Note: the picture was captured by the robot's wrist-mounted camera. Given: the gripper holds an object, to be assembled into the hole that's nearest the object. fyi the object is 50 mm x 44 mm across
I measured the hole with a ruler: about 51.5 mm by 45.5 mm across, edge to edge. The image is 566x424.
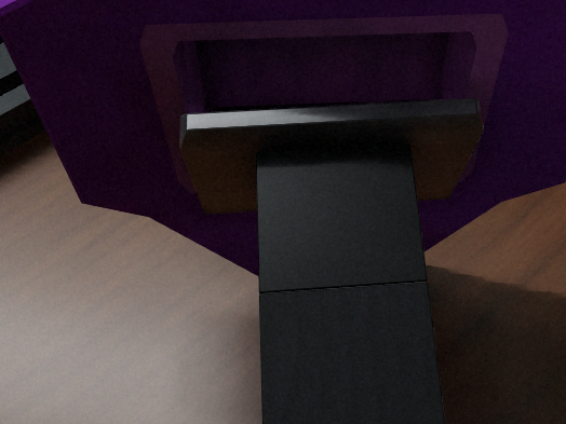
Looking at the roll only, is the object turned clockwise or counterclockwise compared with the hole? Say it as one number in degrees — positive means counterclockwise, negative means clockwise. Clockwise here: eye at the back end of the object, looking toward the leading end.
-1

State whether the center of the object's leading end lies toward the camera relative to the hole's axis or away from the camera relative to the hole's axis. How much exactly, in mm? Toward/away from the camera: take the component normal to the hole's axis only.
away, 4.0 mm

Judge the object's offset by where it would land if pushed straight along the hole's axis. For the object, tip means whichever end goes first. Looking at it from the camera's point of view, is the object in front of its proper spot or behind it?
behind

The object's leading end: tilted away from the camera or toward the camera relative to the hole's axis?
toward

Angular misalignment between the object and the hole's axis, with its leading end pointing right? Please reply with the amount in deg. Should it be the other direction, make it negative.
-1
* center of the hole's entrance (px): (326, 115)
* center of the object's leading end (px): (328, 146)
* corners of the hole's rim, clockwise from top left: (168, 41), (480, 31), (449, 172), (202, 182)
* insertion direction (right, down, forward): [-0.06, -0.76, 0.65]
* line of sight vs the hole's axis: 55°
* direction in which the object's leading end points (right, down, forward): [-0.08, -0.87, 0.49]
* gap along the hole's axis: 4.3 mm
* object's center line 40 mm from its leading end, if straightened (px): (339, 366)
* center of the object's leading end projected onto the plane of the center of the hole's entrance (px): (328, 126)
